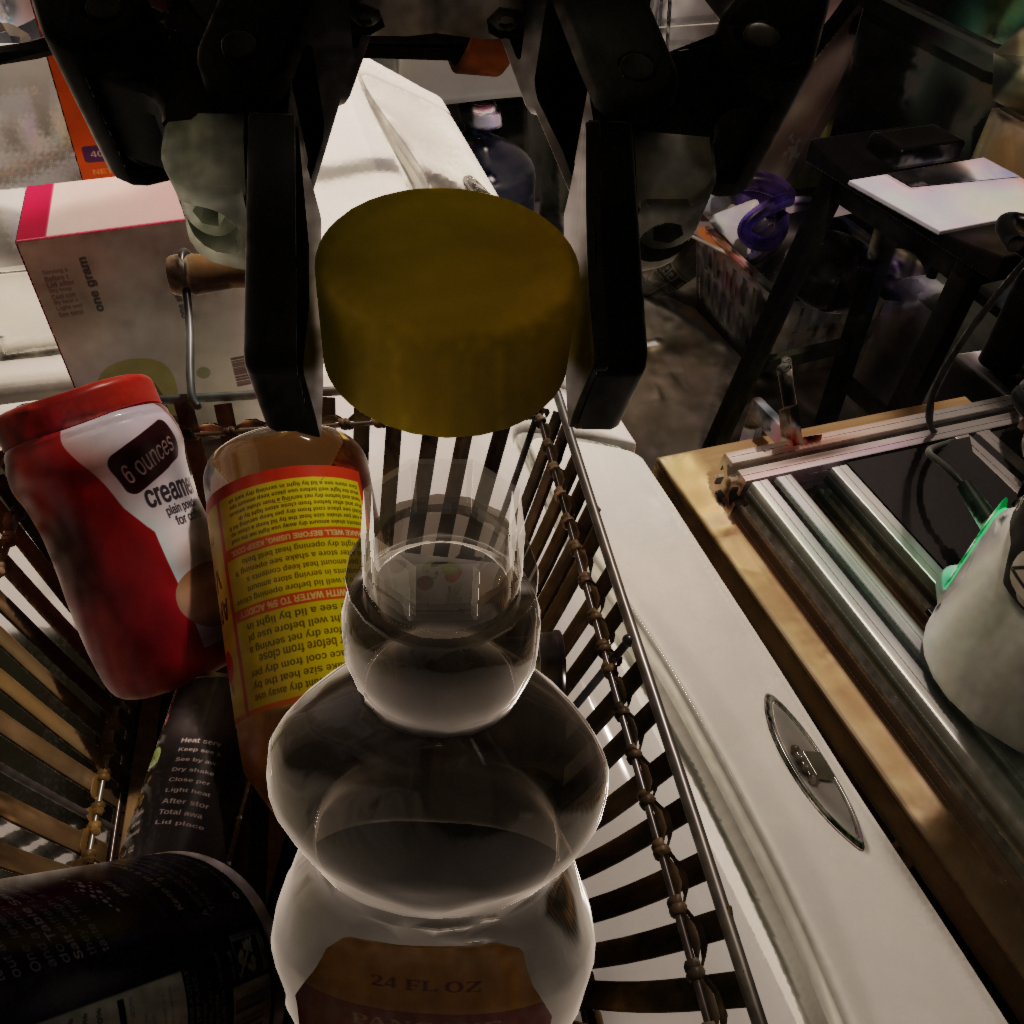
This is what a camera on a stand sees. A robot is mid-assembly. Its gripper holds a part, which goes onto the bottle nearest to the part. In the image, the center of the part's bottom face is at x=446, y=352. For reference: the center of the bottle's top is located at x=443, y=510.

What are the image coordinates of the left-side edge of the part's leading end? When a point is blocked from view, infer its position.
x=323, y=349
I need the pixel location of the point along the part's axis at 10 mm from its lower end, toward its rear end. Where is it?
x=447, y=294
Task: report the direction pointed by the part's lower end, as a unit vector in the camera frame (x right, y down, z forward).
[-0.07, 0.64, 0.76]
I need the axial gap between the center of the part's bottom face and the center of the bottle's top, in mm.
33
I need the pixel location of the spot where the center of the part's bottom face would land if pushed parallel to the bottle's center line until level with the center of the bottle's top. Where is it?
x=445, y=516
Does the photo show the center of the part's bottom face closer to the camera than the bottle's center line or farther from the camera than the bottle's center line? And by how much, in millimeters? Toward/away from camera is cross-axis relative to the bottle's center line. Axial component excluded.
2 mm closer
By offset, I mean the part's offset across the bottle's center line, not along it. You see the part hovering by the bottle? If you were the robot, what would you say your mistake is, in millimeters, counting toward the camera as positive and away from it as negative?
+2 mm
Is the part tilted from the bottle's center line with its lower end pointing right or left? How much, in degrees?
1° left
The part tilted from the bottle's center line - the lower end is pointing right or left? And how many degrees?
1° left
